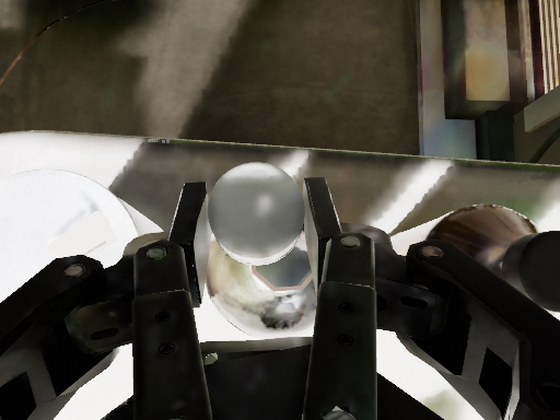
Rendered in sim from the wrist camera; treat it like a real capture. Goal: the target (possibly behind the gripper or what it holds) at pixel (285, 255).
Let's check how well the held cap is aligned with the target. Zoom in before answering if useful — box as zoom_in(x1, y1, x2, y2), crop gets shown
zoom_in(180, 140, 400, 360)
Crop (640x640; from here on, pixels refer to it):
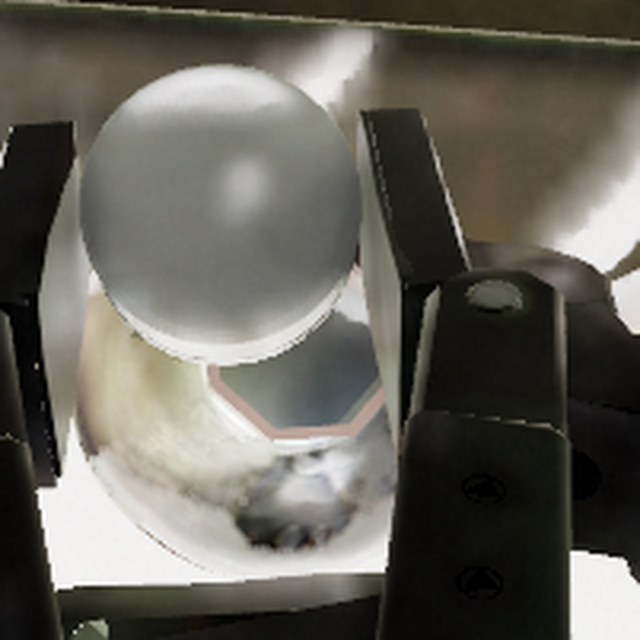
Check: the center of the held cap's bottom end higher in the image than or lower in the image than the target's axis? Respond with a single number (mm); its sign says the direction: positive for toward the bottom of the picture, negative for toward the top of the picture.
-11.8
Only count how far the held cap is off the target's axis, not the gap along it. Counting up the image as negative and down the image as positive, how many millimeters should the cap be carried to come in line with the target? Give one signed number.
+11.8 mm
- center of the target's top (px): (306, 337)
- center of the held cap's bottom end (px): (224, 230)
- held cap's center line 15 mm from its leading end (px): (223, 210)
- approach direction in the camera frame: [-0.05, 0.15, 0.99]
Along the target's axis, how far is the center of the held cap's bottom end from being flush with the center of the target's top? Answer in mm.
Can't tell exactly when looking along the axis: probably 0 to 16 mm. A look from the side would settle it.
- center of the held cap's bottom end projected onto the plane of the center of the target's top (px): (223, 238)
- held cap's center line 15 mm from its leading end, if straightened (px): (226, 212)
